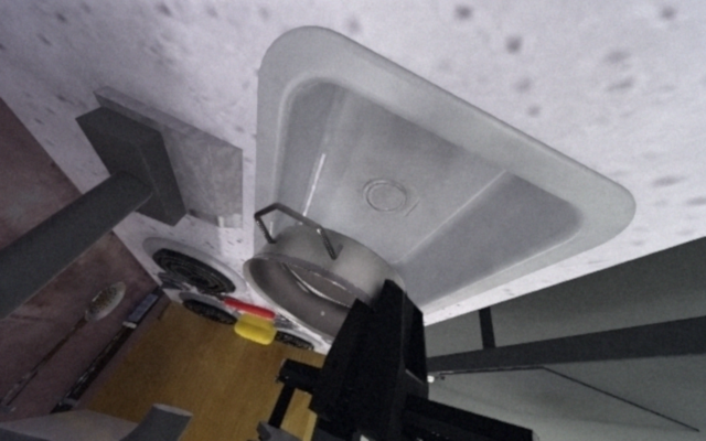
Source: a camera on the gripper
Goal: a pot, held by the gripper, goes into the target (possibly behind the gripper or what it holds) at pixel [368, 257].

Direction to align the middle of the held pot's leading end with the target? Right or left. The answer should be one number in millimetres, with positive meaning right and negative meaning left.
18.5
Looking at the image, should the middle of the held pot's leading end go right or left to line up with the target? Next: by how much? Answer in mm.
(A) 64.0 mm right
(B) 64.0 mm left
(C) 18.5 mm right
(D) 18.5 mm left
C
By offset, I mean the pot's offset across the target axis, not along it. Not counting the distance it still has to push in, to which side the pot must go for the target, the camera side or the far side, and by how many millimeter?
To the far side, 16.6 mm.
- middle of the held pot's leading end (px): (337, 273)
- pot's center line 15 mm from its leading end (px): (326, 294)
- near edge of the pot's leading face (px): (343, 231)
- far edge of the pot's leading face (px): (333, 299)
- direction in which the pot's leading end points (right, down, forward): [0.39, -0.68, 0.62]
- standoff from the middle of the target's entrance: 29.0 mm
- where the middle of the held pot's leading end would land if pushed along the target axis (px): (348, 239)
